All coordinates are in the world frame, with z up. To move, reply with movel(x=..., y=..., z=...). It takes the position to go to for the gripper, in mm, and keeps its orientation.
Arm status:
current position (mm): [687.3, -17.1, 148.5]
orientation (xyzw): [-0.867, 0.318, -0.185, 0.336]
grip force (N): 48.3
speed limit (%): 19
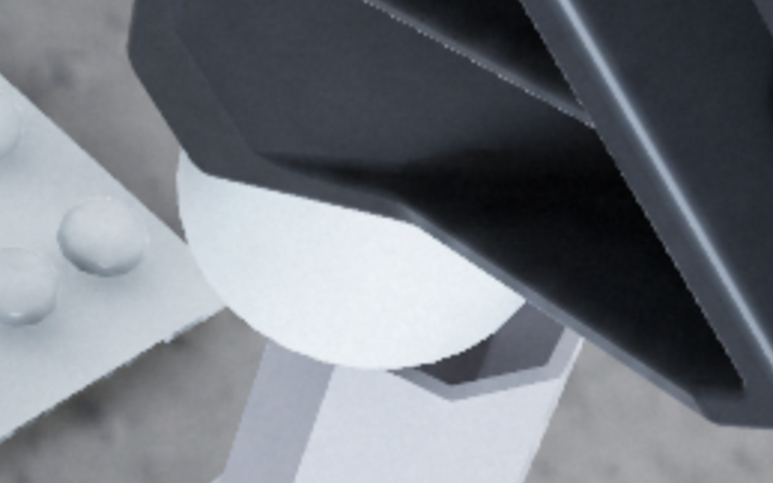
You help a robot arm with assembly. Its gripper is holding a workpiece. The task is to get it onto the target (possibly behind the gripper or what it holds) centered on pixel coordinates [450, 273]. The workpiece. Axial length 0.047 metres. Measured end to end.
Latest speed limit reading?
19%
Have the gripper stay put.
movel(x=687.3, y=-17.1, z=148.5)
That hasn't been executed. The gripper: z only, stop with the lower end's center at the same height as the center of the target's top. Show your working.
Now at [687.3, -17.1, 148.5]
Move by [0.0, 0.0, -4.0]
x: 687.3 + 0.0 = 687.3
y: -17.1 + 0.0 = -17.1
z: 148.5 - 4.0 = 144.5
So: movel(x=687.3, y=-17.1, z=144.5)
